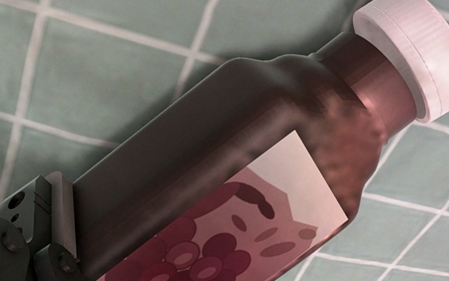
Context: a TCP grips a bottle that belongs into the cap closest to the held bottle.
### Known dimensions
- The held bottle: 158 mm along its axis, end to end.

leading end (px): (375, 77)
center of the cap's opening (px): (389, 68)
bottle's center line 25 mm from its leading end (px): (312, 126)
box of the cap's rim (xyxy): [356, 16, 426, 119]
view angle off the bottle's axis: 71°
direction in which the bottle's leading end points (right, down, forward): [0.79, -0.61, -0.08]
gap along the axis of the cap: 0.0040 m
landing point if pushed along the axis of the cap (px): (387, 70)
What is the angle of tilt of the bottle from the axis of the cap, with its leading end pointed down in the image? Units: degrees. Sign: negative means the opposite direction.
-6
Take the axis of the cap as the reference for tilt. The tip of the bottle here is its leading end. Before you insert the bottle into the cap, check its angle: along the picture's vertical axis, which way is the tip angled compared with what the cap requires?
Up
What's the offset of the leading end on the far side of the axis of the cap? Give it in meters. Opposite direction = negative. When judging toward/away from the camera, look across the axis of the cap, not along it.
+0.0036
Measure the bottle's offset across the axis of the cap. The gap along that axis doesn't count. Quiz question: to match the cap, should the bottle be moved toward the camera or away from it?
Toward it
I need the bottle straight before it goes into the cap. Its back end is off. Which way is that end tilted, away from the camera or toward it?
Toward the camera.
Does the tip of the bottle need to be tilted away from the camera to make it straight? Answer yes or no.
no
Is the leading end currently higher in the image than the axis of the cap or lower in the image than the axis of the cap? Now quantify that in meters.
lower, 0.0002 m
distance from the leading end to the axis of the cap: 0.0036 m
